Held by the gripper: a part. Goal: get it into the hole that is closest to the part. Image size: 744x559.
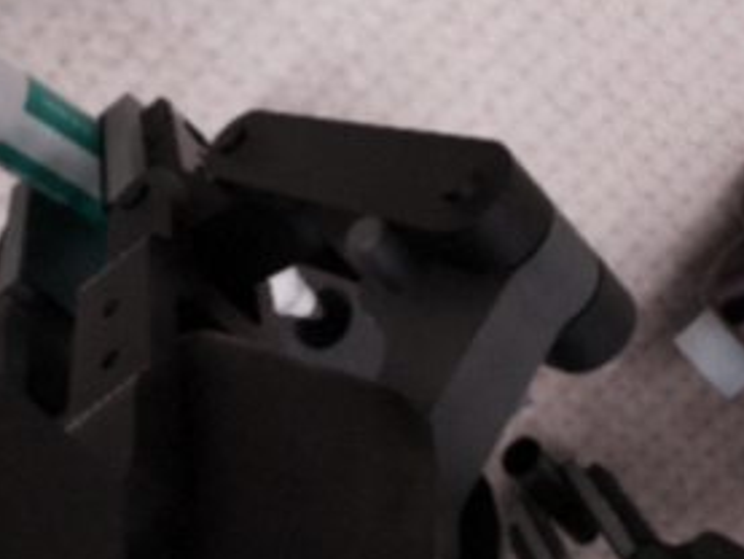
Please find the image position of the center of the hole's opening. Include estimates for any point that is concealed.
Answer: (321, 314)
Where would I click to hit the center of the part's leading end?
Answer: (319, 313)
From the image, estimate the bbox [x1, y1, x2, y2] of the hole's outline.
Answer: [291, 280, 352, 349]
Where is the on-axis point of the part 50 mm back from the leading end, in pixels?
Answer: (206, 242)
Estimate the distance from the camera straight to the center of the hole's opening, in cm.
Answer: 27.6 cm
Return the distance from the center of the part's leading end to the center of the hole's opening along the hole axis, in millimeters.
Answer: 2.2 mm
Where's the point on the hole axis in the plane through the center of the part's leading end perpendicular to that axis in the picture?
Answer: (317, 312)
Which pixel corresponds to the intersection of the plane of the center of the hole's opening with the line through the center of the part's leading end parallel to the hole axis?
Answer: (323, 315)
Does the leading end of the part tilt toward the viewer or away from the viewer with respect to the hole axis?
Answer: Toward
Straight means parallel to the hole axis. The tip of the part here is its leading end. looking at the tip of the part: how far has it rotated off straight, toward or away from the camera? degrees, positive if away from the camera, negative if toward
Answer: -3°
